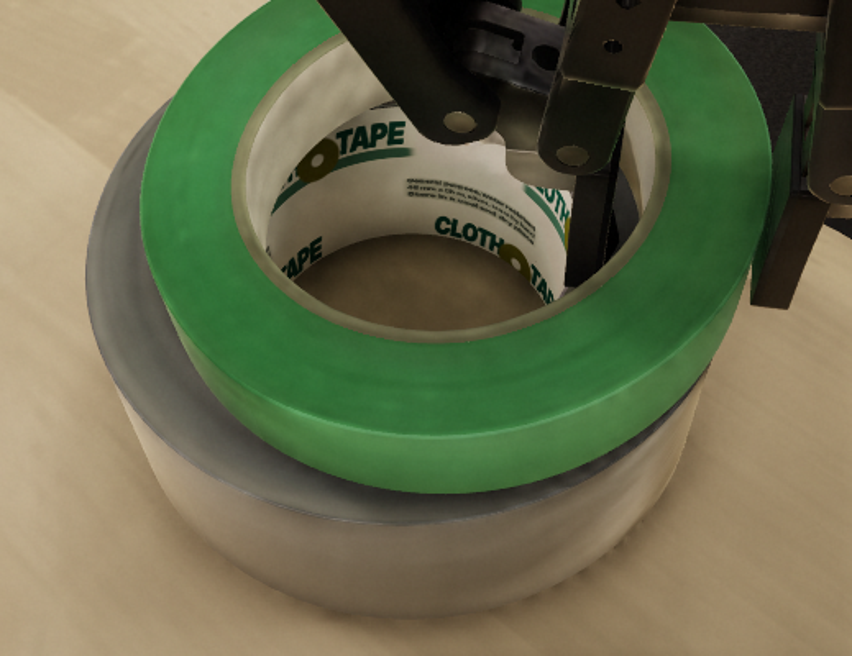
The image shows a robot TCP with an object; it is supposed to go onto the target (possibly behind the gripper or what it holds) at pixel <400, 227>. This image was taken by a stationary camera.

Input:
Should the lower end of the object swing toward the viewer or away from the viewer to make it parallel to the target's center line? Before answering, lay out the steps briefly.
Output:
Lower end at (447, 231)
20 mm back along its center line: (443, 172)
If it were straight, that would be at (447, 166)
The difference has a component of 6.1 px toward the viewer
At about 3.93 px/mm, that's 6.1 / 3.93 = 1.6 mm
Its rear end leans asin(1.6 / 20) = 5° that way, so its lower end points away from the viewer
Answer: toward
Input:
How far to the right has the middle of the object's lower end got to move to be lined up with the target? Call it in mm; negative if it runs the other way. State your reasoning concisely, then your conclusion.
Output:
Lower end at (447, 231), target at (400, 227)
Gap along the axis ≈ 8.1 mm
Pushed straight on, it lands at (447, 254)
Its miss has a component of 46.1 px to the right
Scale that way ≈ 4.68 px/mm
Offset = 46.1 / 4.68 = 9.9 mm
Answer: -9.9
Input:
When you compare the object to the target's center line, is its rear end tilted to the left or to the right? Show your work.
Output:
Lower end at (447, 231)
20 mm back along its center line: (443, 172)
If it were straight, that would be at (447, 166)
The difference has a component of 4.6 px to the left
At about 5.23 px/mm, that's 4.6 / 5.23 = 0.9 mm
Its rear end leans asin(0.9 / 20) = 3° that way, so its lower end points to the right
Answer: left
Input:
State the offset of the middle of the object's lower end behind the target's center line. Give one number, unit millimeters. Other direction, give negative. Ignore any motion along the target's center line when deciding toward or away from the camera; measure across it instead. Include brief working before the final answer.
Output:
Lower end at (447, 231), target at (400, 227)
Gap along the axis ≈ 8.1 mm
Pushed straight on, it lands at (447, 254)
Its miss has a component of 29.4 px toward the viewer
Scale that way ≈ 3.67 px/mm
Offset = 29.4 / 3.67 = 8.0 mm
Answer: -8.0
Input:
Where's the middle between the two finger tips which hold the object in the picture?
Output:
(681, 254)
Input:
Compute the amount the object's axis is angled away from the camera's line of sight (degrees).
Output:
34
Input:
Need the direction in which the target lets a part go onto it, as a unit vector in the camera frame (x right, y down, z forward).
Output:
[0.09, 0.56, 0.83]
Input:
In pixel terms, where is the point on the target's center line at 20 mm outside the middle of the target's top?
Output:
(397, 165)
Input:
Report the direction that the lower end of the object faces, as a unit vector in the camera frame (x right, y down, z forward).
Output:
[0.13, 0.49, 0.86]
